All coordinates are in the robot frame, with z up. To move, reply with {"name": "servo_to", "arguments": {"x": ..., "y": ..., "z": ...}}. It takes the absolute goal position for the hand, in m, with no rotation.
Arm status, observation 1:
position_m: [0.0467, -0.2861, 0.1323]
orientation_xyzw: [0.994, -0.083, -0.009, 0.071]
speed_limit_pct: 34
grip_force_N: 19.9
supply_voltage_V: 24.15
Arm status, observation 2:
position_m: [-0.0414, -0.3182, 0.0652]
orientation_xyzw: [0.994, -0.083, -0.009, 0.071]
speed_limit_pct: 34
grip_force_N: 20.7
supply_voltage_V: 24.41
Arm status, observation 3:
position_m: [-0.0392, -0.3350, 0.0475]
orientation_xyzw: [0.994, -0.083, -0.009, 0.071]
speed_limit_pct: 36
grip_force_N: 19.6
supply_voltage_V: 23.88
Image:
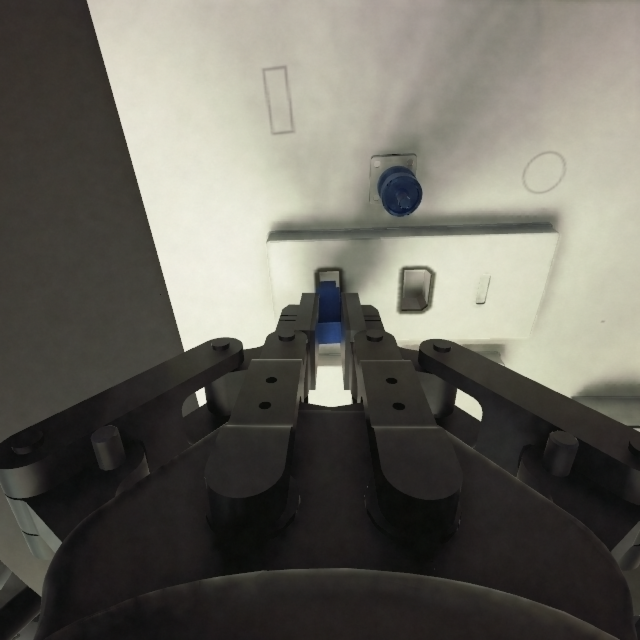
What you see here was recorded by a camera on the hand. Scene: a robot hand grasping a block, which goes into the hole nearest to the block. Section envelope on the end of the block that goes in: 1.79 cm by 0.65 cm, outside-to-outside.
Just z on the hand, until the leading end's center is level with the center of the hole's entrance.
{"name": "servo_to", "arguments": {"x": -0.0392, "y": -0.3350, "z": 0.0443}}
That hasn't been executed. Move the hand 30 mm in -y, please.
{"name": "servo_to", "arguments": {"x": -0.0392, "y": -0.3650, "z": 0.0475}}
